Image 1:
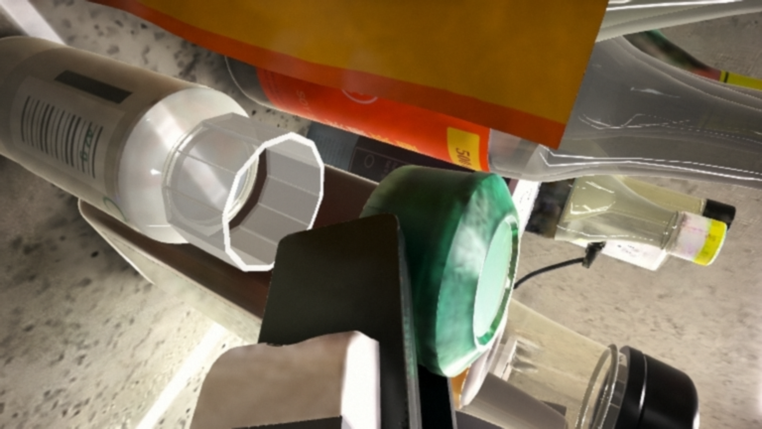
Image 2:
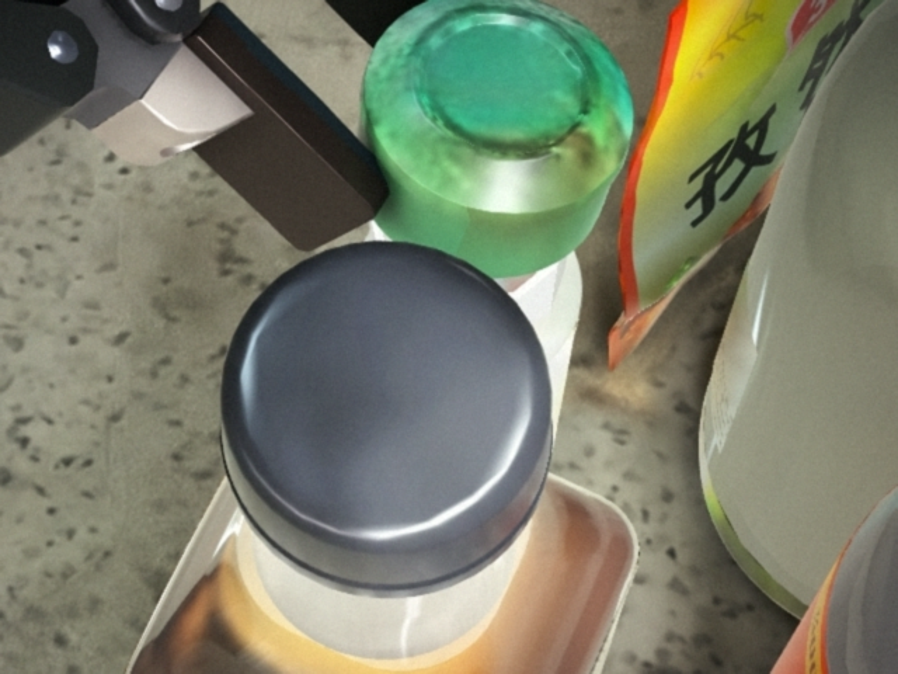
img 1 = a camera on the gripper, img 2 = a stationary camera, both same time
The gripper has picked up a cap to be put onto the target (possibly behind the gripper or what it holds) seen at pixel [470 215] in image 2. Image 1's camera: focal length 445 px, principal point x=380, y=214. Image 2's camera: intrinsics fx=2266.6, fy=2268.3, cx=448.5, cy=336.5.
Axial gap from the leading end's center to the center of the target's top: 28 mm
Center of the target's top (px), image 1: x=279, y=204
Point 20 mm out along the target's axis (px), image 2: x=474, y=159
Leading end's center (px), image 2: x=478, y=171
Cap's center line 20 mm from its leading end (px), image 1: x=484, y=276
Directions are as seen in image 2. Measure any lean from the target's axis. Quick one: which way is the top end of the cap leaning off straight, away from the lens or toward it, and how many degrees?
Away from the lens, 7.7°
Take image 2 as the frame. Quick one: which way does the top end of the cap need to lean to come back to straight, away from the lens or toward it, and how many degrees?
Toward the lens, 7.7°
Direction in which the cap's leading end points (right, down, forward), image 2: [-0.16, 0.50, 0.85]
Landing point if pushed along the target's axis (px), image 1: x=294, y=211
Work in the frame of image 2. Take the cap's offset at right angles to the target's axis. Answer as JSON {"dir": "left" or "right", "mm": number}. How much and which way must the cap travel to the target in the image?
{"dir": "left", "mm": 1}
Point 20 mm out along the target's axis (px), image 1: x=351, y=235
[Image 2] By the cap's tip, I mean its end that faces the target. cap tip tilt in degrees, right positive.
-7.3
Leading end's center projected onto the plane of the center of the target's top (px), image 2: x=472, y=250
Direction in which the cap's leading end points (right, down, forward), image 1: [-0.85, -0.17, 0.49]
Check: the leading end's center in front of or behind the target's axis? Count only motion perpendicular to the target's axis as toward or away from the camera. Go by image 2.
In front
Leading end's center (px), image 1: x=395, y=254
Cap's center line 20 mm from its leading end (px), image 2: x=501, y=95
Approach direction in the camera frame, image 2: [-0.02, 0.39, 0.92]
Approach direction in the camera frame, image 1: [-0.85, -0.33, 0.41]
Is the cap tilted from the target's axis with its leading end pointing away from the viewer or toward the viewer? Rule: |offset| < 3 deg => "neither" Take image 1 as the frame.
Away
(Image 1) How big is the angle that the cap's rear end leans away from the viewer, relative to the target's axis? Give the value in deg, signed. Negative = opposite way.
-6.6
